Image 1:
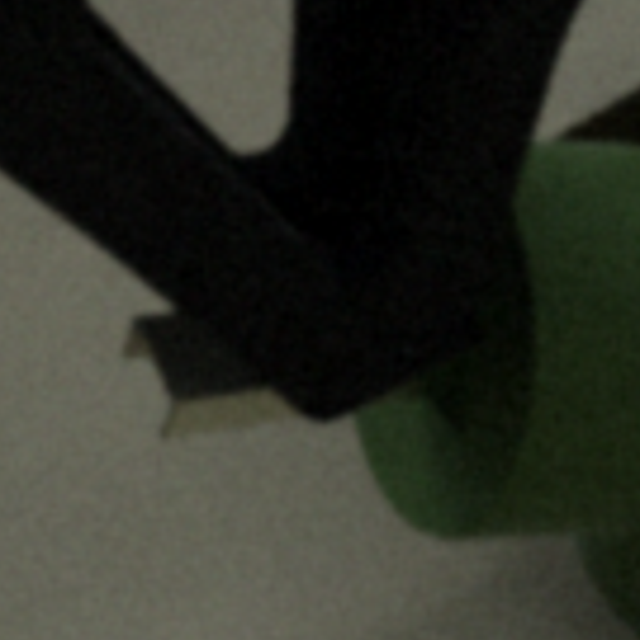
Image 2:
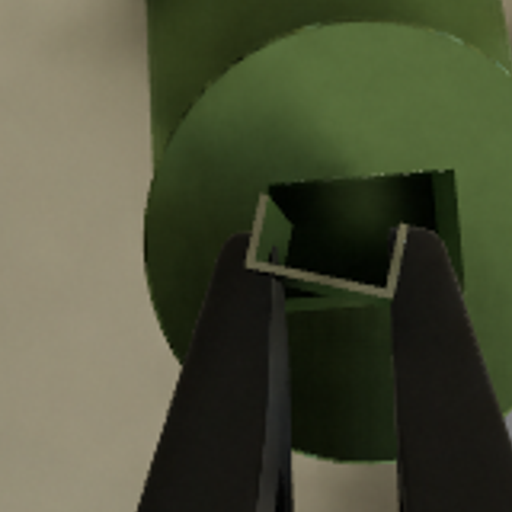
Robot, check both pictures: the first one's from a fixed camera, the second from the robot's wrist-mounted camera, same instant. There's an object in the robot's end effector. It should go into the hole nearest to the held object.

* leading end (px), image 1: (424, 337)
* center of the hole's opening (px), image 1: (435, 339)
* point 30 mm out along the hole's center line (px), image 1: (100, 340)
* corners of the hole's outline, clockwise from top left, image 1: (415, 247), (486, 334), (456, 434), (387, 344)
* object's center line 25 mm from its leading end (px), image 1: (148, 378)
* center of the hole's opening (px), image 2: (366, 240)
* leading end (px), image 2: (338, 266)
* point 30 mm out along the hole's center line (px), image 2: (404, 254)
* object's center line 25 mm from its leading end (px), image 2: (326, 245)
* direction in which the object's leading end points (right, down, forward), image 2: [0.09, 0.14, 0.99]
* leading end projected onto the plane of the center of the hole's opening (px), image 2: (336, 265)
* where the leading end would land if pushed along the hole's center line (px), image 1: (452, 337)
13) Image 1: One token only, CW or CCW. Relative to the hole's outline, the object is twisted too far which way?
CW
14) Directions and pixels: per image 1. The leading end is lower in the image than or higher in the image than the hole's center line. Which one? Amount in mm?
0 mm
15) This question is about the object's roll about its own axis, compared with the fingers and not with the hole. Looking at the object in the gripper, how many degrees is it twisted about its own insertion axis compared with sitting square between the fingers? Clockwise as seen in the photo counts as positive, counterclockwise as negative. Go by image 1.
14.1°
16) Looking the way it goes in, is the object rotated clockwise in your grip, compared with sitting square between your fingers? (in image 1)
Yes
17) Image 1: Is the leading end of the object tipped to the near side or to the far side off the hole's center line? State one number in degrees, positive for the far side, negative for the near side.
0.9
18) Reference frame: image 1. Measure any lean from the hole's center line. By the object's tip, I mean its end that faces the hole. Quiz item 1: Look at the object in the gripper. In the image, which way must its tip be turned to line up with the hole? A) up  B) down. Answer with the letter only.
B
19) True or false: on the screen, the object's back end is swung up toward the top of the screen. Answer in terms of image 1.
False
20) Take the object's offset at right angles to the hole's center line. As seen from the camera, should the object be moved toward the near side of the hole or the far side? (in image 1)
far
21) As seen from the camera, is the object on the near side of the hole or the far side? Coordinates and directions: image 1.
near
